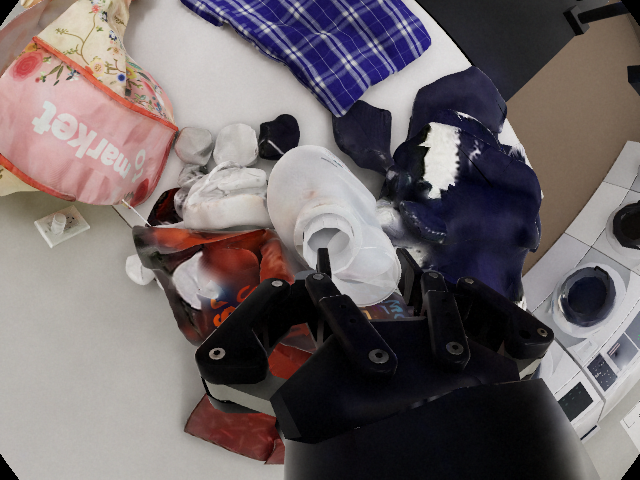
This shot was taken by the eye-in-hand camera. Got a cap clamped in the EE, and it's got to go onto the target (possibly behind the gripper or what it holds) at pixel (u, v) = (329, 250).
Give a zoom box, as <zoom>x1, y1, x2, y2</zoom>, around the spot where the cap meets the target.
<zoom>260, 150, 430, 320</zoom>
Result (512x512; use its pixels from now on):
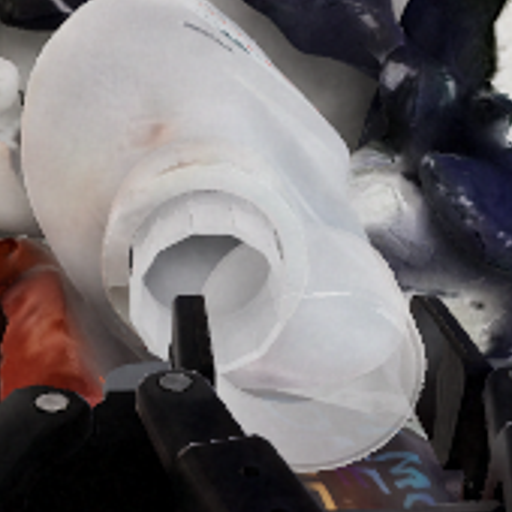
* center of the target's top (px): (210, 302)
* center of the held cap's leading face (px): (299, 320)
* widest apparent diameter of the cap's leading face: 207 px
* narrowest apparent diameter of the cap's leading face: 179 px
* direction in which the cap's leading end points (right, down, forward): [-0.02, -0.45, 0.89]
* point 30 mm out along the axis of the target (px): (215, 358)
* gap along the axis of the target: 22 mm
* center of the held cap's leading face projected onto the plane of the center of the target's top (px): (286, 283)
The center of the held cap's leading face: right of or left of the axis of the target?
right
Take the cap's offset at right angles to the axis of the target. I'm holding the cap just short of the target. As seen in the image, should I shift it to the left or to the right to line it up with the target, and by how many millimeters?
To the left, 19 mm
